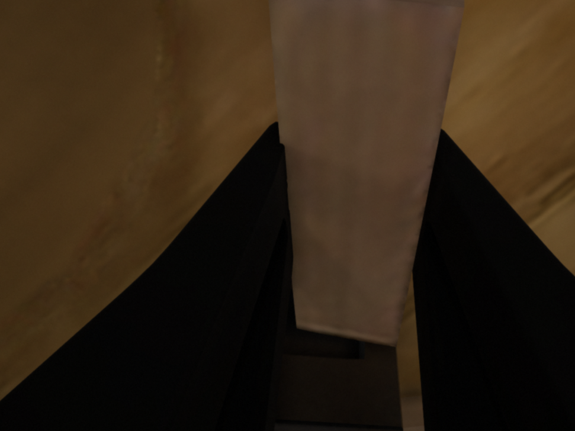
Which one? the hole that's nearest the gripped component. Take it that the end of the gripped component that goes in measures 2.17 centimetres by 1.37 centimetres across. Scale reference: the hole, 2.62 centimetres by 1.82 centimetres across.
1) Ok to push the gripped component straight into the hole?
Not yet. Tilt the gripped component's back end 5° right, pivoting on its leading end. Twist it 10° counterclockwise, as seen from its back end. Shift the gripped component 0.0085 m left and 0.0049 m to the far side. Then slide it straight in.
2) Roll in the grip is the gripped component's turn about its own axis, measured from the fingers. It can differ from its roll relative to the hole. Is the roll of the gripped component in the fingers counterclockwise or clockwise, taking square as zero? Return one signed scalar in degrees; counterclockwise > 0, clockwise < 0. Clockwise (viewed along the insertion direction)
-11
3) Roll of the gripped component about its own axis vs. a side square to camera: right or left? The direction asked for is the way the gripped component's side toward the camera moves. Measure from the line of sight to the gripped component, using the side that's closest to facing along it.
left
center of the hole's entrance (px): (313, 321)
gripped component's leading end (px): (351, 311)
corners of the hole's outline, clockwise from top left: (268, 287), (364, 295), (365, 360), (253, 351)
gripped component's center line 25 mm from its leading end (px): (356, 230)
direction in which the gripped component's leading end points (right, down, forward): [-0.05, 0.79, 0.61]
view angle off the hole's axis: 33°
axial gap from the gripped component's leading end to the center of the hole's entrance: 0.0139 m
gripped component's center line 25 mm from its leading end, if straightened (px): (368, 231)
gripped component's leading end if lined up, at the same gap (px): (317, 287)
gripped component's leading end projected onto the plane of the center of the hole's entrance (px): (344, 344)
